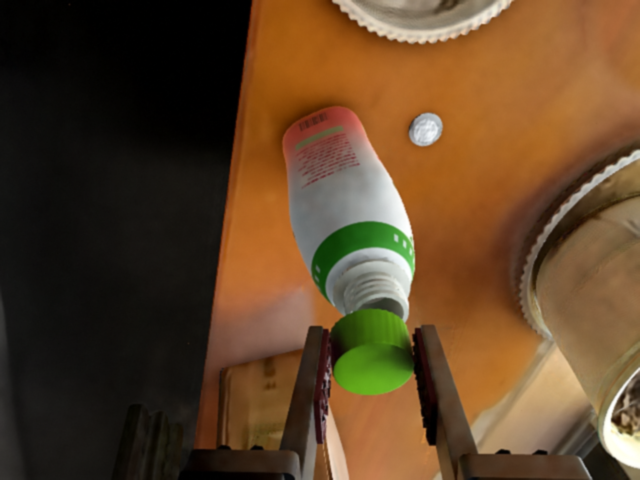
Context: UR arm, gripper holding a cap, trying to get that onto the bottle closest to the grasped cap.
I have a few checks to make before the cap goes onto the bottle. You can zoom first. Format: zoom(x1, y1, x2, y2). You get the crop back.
zoom(260, 240, 410, 390)
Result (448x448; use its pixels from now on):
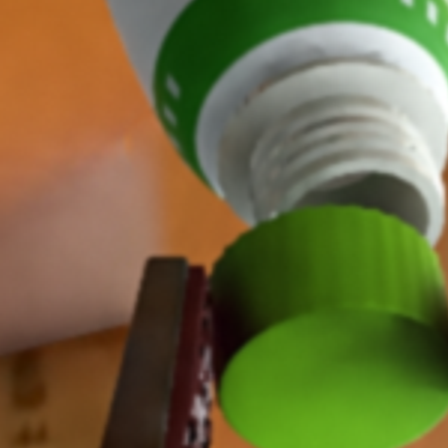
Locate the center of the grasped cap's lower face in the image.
(323, 290)
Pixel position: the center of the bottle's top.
(355, 228)
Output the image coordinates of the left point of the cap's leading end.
(208, 314)
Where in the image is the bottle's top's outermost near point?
(337, 163)
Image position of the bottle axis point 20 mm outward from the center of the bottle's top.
(390, 340)
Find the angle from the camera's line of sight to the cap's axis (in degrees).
49
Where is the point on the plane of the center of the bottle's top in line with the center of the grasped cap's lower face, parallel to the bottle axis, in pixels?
(311, 246)
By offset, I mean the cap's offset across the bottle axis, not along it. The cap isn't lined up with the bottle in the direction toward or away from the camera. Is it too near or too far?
Too far
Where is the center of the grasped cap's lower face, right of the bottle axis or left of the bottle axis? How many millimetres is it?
6.5 mm left
